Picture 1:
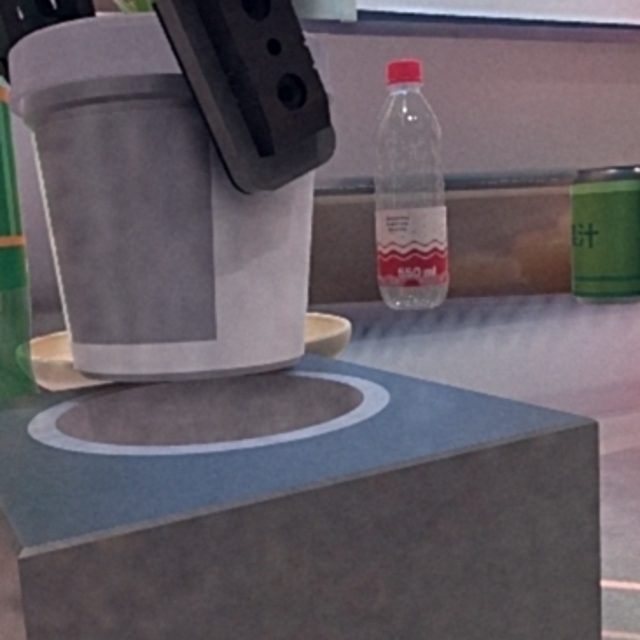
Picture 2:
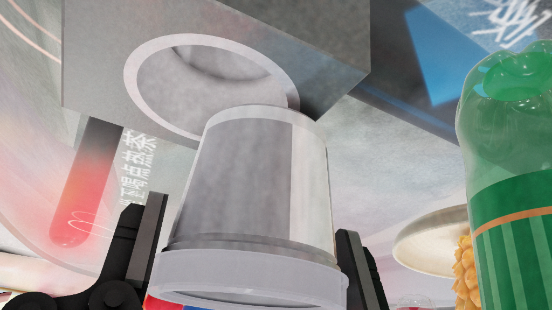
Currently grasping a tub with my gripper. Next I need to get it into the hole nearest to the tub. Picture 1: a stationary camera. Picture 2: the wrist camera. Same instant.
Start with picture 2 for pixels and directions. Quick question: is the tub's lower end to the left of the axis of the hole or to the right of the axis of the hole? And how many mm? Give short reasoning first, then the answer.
Leading end at [266, 135], hole at [213, 100]
Gap along the axis ≈ 3.6 mm
Pushed straight in, it lands at [267, 129]
Its miss has a component of 58.1 px to the right
Scale that way ≈ 2.41 px/mm
Offset = 58.1 / 2.41 = 24.1 mm
=> right, 24.1 mm
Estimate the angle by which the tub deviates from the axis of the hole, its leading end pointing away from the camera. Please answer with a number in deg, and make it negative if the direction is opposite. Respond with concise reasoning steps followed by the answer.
Leading end at [266, 135]
50 mm back along its center line: [252, 251]
If it were straight, that would be at [249, 249]
The difference has a component of 1.8 px further from the camera
At about 0.78 px/mm, that's 1.8 / 0.78 = 2.3 mm
Its rear end leans asin(2.3 / 50) = 3° that way, so its leading end points nearer to the camera
=> -3
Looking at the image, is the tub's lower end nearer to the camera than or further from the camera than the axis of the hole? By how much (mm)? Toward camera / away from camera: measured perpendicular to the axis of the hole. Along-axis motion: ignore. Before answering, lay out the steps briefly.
Picture 2: leading end at [266, 135], hole at [213, 100]
Picture 1: leading end at [191, 365], hole at [212, 404]
Let g be the gap along the axis, d the offset away from picture 2's camera, and s the offset to the right in picture 2
s ≈ 24.1 mm
In picture 2 it looks 9.1 mm out along the axis: 0.81 g + 0.58 d - 0.05 s = 9.1
In picture 1 it looks -4.1 mm across the axis (right is positive): 0.8 d - 0.6 s = -4.1
Solving: g = 3.4 mm, d = 13.0 mm
=> further, 13.0 mm
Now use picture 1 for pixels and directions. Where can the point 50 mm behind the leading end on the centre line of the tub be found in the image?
[178, 144]
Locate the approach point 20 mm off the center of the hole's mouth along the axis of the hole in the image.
[204, 303]
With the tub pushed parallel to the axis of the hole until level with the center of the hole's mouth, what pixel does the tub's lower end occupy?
[193, 381]
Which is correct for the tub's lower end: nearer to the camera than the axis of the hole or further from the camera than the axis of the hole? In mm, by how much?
further, 27.1 mm
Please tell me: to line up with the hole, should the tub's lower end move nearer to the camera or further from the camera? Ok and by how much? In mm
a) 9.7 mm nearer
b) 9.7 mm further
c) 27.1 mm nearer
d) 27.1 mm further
c
